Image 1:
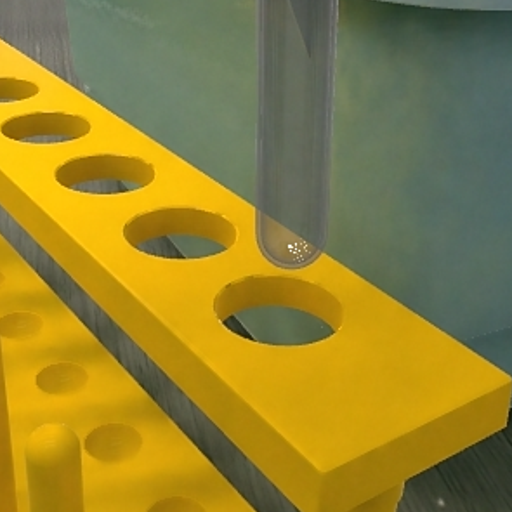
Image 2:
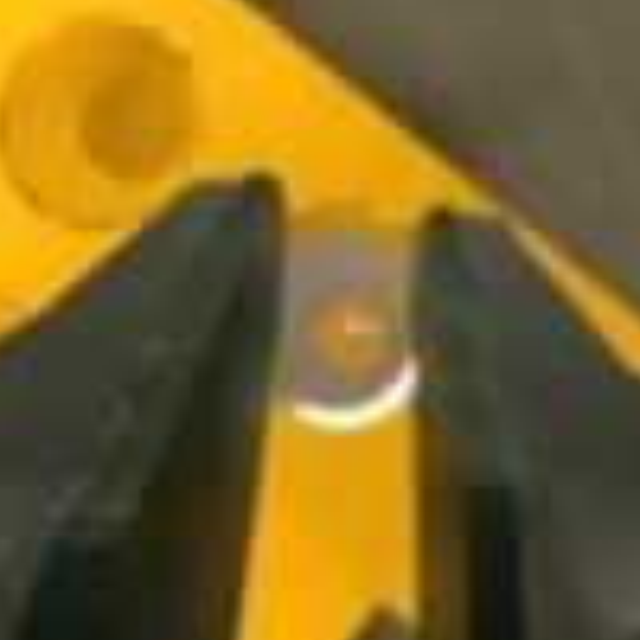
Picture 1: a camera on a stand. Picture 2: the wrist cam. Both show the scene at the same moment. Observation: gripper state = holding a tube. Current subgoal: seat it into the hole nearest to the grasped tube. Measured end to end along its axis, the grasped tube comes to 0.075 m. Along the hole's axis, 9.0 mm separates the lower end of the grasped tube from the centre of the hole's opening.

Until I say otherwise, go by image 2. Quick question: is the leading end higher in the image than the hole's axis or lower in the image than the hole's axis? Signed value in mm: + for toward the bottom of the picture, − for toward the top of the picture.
1.4
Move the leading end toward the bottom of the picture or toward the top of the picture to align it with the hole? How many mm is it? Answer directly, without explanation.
Up, 1.4 mm
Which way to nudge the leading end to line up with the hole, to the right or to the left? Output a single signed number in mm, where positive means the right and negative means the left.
-1.6
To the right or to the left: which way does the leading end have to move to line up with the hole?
Left
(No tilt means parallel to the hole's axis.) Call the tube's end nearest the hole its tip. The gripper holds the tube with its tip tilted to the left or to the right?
The tip is tilted to the right.
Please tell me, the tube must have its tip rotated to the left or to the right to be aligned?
To the left.
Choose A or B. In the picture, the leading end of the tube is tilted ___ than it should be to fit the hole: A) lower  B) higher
A
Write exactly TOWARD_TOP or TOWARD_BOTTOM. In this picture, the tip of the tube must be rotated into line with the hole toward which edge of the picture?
TOWARD_TOP
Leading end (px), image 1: x=290, y=266
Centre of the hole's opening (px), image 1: x=279, y=307
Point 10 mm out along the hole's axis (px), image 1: x=284, y=255
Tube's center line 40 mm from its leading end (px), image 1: x=296, y=13
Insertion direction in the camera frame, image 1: [-0.05, 0.88, 0.47]
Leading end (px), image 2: x=355, y=331
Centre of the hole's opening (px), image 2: x=335, y=310
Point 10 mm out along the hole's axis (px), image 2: x=340, y=318
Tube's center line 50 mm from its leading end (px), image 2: x=346, y=329
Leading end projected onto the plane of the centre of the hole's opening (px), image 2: x=350, y=324
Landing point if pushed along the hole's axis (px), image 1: x=286, y=313
